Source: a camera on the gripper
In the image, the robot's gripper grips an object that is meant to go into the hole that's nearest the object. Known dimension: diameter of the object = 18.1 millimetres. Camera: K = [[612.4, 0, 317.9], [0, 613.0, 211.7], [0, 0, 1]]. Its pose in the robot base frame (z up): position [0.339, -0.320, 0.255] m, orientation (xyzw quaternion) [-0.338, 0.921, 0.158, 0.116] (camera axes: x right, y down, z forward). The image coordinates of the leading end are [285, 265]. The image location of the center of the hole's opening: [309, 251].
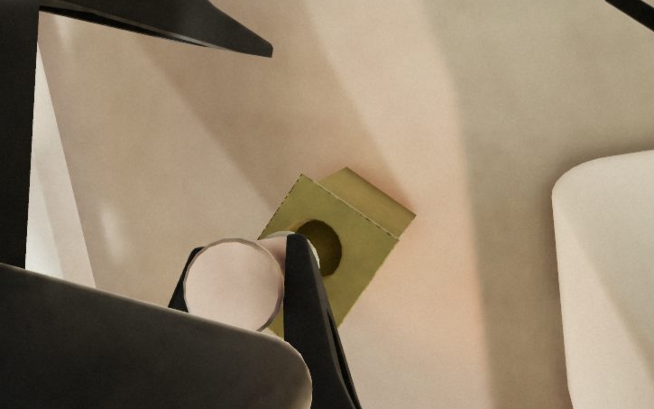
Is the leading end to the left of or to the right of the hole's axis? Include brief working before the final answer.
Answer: Leading end at [285, 265], hole at [309, 251]
Gap along the axis ≈ 31.0 mm
Pushed straight in, it lands at [303, 259]
Its miss has a component of 6.2 px left
Scale that way ≈ 3.16 px/mm
Offset = 6.2 / 3.16 = 2.0 mm
So: left

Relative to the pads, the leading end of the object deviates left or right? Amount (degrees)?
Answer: 0°

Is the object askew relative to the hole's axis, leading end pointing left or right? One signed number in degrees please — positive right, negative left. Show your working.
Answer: Leading end at [285, 265]
50 mm back along its center line: [235, 287]
If it were straight, that would be at [237, 283]
The difference has a component of 1.7 px left
At about 5.37 px/mm, that's 1.7 / 5.37 = 0.3 mm
Its tail end leans asin(0.3 / 50) = 0° that way
So: 0

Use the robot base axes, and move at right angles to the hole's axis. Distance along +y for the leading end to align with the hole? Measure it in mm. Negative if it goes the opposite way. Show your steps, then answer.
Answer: Move right ≈ 2.0 mm, along [-0.75, -0.63, -0.20]
Move toward the bottom of the picture ≈ -2.5 mm, along [-0.66, 0.71, 0.23]
y: 2.0 × -0.63 + -2.5 × 0.71 = -3.0 mm
So: -3.0

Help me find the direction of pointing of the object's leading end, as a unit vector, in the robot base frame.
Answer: [0.00, 0.30, -0.96]

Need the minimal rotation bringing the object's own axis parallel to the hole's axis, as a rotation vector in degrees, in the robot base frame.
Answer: [1, 0, 0]

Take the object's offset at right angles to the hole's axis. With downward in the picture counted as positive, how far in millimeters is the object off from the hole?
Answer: +2.5 mm

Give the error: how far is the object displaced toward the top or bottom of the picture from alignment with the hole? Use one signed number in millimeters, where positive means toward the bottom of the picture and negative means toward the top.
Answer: +2.5 mm

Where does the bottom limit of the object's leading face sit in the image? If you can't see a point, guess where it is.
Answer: [285, 300]

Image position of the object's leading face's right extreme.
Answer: [320, 266]

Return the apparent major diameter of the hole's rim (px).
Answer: 66 px

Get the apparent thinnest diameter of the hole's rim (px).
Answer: 64 px

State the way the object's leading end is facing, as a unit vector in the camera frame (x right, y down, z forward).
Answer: [0.13, 0.01, 0.99]

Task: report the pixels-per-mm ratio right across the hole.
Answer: 3.2

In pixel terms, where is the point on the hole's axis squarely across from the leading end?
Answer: [293, 256]
